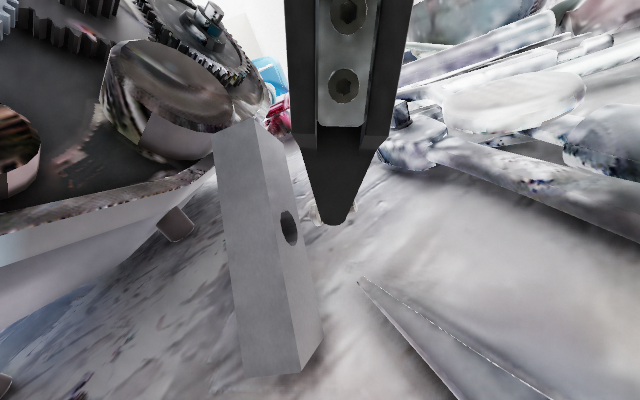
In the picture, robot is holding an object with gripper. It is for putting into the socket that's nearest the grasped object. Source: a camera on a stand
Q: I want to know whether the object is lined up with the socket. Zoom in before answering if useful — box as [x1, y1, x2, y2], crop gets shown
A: [250, 170, 370, 290]
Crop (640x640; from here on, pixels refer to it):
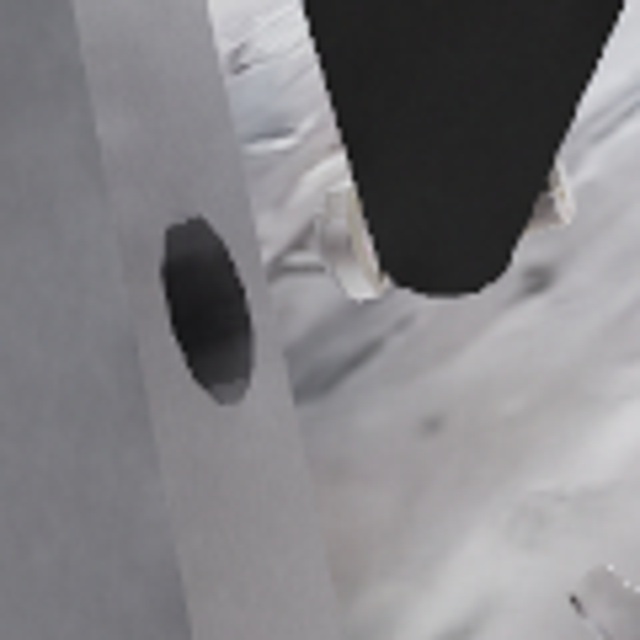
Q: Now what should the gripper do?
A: It's lined up and straight, so push it straight in.
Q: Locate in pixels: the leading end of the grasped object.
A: [326, 249]
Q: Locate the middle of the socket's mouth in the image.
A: [210, 307]
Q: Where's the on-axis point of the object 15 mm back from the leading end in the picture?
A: [551, 187]
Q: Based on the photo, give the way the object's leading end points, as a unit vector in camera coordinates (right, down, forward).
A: [-0.93, 0.27, 0.26]
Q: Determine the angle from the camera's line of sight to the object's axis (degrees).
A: 72°
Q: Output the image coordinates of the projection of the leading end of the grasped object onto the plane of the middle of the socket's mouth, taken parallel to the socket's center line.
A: [209, 282]
